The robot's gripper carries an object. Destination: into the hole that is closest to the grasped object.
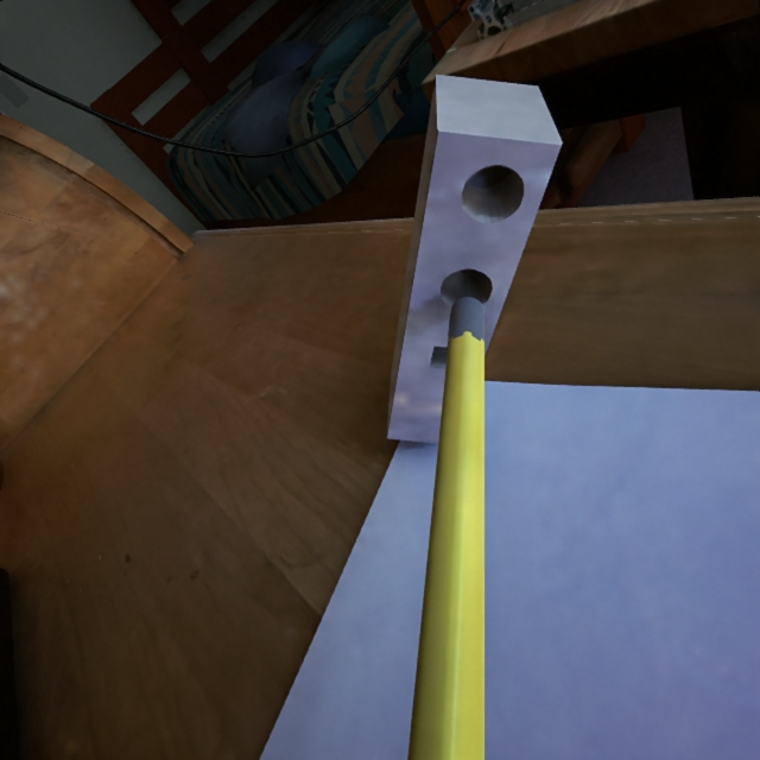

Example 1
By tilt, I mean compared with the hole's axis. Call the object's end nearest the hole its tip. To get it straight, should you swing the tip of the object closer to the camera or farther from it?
closer
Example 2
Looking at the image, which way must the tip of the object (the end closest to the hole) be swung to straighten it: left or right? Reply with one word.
left
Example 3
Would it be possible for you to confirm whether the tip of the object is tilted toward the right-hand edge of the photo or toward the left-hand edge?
It is tilted toward the right-hand edge.
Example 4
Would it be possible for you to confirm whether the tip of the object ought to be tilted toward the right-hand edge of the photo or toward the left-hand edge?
It ought to be tilted toward the left-hand edge.
